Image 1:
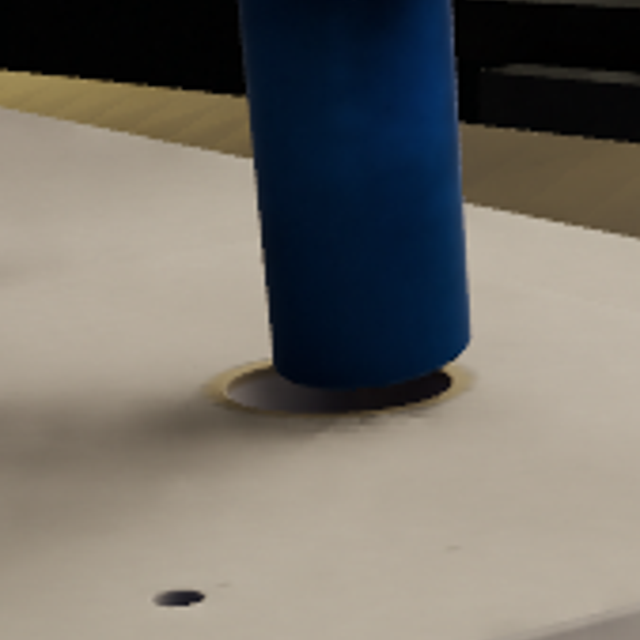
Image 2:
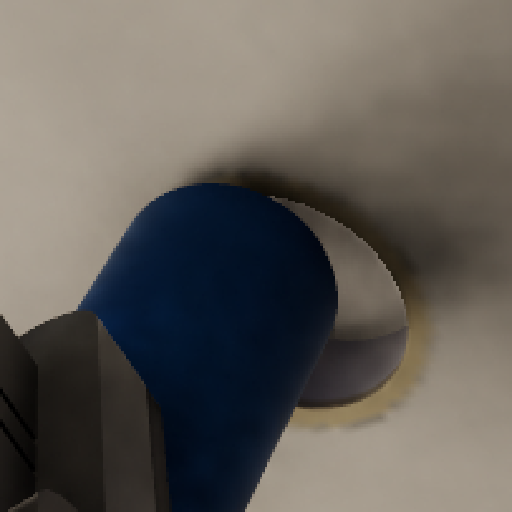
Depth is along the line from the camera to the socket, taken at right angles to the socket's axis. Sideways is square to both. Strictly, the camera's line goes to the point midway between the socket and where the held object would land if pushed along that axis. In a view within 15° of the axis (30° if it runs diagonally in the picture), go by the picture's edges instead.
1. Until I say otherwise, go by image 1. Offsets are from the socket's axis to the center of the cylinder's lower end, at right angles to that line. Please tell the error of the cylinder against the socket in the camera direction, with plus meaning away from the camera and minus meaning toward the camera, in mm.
-3.4 mm
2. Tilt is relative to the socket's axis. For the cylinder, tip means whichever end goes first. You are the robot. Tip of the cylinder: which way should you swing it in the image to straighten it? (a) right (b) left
b
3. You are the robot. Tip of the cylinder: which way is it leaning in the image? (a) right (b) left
a
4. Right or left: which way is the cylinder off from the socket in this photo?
It's off to the right.
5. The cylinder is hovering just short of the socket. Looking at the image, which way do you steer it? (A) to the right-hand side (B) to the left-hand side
B
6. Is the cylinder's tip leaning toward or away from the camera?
It's leaning away from the camera.
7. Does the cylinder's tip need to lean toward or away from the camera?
It needs to lean toward the camera.
